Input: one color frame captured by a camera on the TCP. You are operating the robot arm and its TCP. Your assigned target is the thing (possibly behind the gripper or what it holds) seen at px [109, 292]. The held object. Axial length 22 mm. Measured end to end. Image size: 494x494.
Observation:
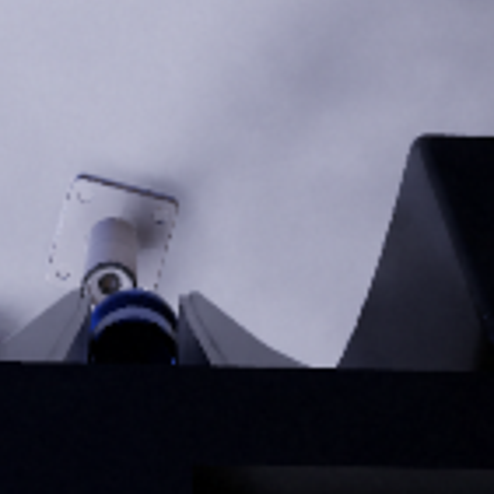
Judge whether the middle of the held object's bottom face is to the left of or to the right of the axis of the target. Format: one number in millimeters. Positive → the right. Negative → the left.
3.6
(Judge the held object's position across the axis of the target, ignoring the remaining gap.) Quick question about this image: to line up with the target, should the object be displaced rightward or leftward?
It should be displaced leftward.
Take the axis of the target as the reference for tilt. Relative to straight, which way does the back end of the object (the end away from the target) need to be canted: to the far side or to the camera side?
Far side
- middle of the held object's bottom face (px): (132, 344)
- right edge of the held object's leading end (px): (183, 344)
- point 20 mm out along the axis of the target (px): (104, 372)
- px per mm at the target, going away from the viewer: 6.8
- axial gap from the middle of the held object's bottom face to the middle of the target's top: 12.9 mm
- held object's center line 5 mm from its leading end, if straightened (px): (132, 365)
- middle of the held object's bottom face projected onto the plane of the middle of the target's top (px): (133, 294)
